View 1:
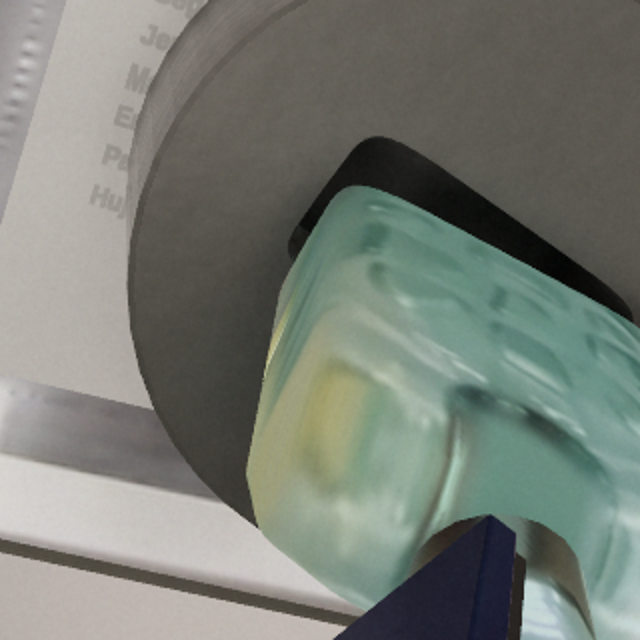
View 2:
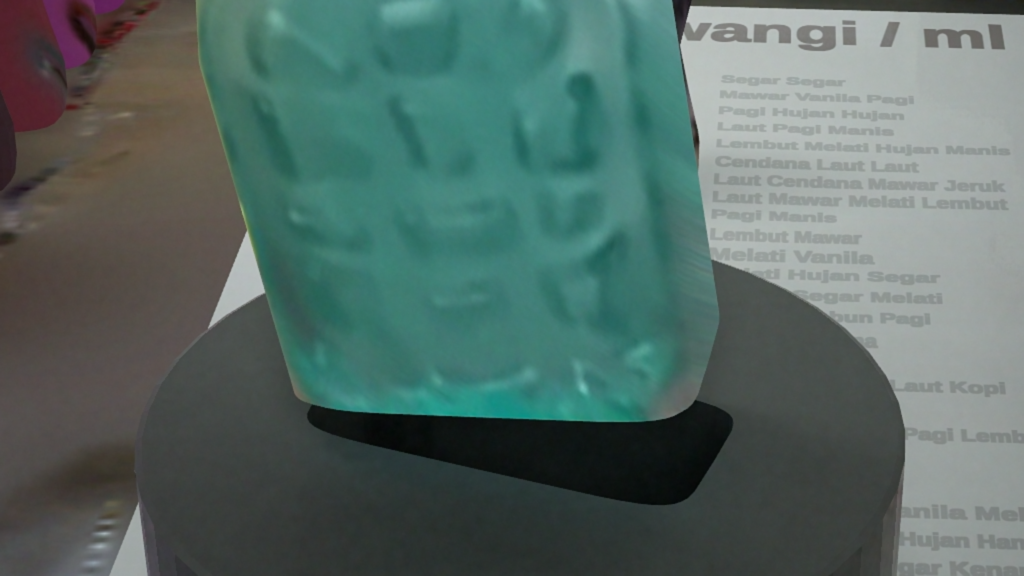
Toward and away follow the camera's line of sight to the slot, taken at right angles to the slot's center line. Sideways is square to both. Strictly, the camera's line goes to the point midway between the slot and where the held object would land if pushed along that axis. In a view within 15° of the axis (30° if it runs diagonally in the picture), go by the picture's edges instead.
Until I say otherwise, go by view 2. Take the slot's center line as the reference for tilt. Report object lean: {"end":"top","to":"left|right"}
{"end":"top","to":"left"}

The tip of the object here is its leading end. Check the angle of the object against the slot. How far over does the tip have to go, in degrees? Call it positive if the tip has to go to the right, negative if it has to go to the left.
-8°

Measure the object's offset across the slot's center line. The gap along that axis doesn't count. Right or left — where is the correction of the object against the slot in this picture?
Right

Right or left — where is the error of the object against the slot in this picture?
Left

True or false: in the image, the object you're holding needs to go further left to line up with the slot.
False

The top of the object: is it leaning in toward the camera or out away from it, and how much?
In toward the camera, 6 degrees

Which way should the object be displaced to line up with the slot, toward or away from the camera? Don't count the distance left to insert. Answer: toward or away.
away

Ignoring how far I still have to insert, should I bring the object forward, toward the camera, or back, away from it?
I should bring it back.

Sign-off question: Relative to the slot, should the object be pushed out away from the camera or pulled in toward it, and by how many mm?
Out away from the camera, 2.4 mm

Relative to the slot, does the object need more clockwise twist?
Yes.

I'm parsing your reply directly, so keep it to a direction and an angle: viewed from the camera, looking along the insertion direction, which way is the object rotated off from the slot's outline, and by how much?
counterclockwise 8°
